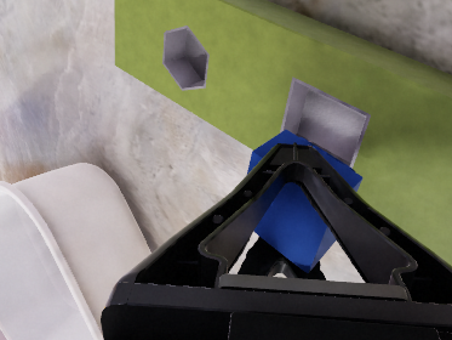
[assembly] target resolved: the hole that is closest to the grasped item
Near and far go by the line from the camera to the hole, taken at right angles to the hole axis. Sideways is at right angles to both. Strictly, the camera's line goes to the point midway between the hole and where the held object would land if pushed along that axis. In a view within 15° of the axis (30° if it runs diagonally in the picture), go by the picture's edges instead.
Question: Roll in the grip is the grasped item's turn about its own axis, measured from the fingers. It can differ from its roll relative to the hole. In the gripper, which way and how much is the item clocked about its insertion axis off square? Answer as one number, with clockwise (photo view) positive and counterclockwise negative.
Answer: 8°
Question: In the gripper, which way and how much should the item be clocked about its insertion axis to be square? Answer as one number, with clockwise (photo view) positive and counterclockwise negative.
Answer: -8°
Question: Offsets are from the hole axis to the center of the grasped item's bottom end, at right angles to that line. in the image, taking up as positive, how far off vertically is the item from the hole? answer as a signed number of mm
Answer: -13.4 mm
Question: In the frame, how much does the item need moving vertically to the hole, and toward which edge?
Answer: 13.4 mm, toward the top edge
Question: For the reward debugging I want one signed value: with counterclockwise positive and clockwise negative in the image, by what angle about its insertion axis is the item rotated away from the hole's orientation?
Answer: -3°
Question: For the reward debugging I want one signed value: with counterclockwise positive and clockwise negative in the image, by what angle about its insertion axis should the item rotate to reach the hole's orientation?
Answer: 3°
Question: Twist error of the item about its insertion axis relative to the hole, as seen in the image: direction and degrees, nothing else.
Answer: clockwise 3°
